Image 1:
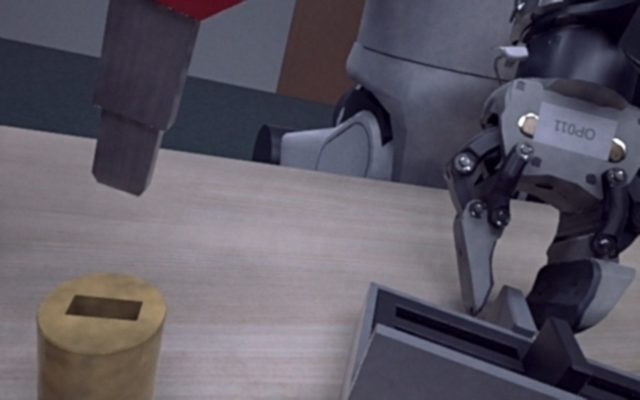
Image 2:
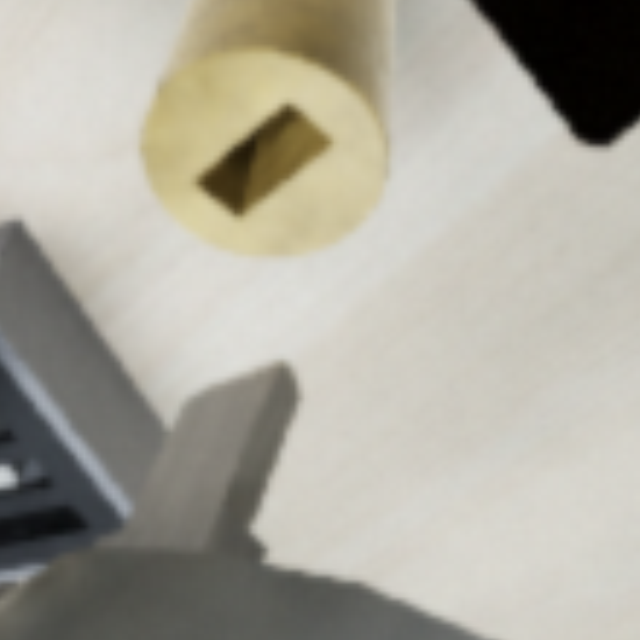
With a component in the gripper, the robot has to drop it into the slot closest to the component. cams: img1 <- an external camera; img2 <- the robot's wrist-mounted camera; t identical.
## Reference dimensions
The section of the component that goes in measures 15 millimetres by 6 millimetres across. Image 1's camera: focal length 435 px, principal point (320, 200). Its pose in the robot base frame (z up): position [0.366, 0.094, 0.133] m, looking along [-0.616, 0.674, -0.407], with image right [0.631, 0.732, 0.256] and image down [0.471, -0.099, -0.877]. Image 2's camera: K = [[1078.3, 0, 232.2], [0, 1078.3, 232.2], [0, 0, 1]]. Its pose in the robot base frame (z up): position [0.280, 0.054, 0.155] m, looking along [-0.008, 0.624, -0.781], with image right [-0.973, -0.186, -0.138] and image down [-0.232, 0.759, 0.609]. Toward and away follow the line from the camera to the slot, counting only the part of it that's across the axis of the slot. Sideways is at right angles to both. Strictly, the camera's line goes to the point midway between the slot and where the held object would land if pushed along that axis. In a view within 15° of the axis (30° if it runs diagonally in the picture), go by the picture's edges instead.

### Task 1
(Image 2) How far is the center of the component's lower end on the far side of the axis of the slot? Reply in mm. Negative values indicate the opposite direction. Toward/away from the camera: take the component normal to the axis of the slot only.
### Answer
2.5
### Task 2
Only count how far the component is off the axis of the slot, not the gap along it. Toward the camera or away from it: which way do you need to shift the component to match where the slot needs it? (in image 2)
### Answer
Toward
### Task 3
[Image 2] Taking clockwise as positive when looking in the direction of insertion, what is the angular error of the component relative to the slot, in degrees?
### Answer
8°
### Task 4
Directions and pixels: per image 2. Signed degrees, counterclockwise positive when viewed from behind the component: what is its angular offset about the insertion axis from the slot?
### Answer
-8
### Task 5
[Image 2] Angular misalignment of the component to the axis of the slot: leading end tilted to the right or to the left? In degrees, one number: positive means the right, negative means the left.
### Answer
10
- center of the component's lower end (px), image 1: (119, 188)
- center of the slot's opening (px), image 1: (105, 307)
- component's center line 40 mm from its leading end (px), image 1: (155, 17)
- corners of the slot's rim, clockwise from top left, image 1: (74, 294), (143, 301), (137, 321), (64, 314)
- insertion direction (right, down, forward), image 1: [-0.26, 0.88, 0.41]
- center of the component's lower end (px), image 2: (251, 377)
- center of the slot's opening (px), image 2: (262, 162)
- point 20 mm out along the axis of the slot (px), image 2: (239, 271)
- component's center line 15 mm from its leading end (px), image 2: (198, 498)
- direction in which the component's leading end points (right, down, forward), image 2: [0.31, -0.59, 0.75]
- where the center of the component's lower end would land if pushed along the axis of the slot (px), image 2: (284, 184)
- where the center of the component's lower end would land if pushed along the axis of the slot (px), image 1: (110, 297)
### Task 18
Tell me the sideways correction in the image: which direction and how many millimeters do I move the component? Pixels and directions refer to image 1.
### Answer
Left, 1.1 mm
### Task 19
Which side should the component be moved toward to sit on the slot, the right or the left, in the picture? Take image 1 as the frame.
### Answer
left
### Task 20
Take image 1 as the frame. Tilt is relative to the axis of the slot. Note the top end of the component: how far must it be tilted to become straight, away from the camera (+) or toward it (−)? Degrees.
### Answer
9°
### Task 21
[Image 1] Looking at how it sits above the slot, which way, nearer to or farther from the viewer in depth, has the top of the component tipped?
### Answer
Toward the viewer
